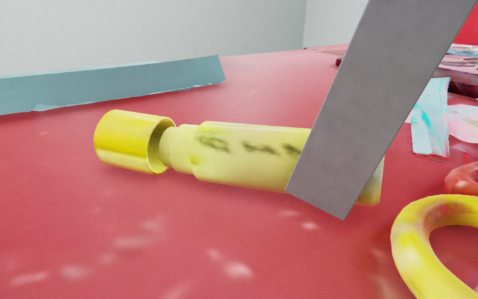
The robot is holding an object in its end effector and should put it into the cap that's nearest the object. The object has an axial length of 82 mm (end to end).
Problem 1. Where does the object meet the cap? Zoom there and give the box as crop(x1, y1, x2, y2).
crop(60, 30, 320, 290)
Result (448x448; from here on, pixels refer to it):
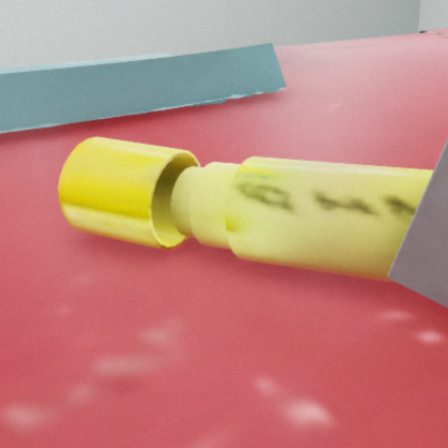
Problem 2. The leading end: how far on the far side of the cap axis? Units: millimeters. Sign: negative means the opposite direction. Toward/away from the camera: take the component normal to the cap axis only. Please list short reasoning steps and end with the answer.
Leading end at [191, 201], cap at [177, 200]
Gap along the axis ≈ 1.2 mm
Pushed straight in, it lands at [187, 200]
Its miss has a component of 9.5 px farther from the camera
Scale that way ≈ 2.16 px/mm
Offset = 9.5 / 2.16 = 4.4 mm
Answer: 4.4
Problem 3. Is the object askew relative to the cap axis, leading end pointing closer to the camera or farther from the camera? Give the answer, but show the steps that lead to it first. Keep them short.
Leading end at [191, 201]
50 mm back along its center line: [391, 224]
If it were straight, that would be at [392, 238]
The difference has a component of 2.3 px closer to the camera
At about 0.86 px/mm, that's 2.3 / 0.86 = 2.7 mm
Its rear end leans asin(2.7 / 50) = 3° that way, so its leading end points farther from the camera
Answer: Farther
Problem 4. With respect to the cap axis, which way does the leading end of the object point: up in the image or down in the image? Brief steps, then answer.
Leading end at [191, 201]
50 mm back along its center line: [391, 224]
If it were straight, that would be at [392, 238]
The difference has a component of 13.7 px up in the image
At about 4.66 px/mm, that's 13.7 / 4.66 = 2.9 mm
Its rear end leans asin(2.9 / 50) = 3° that way, so its leading end points down in the image
Answer: Down
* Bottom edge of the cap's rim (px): [169, 244]
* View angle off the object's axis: 57 deg
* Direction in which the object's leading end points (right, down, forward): [-0.92, -0.10, 0.37]
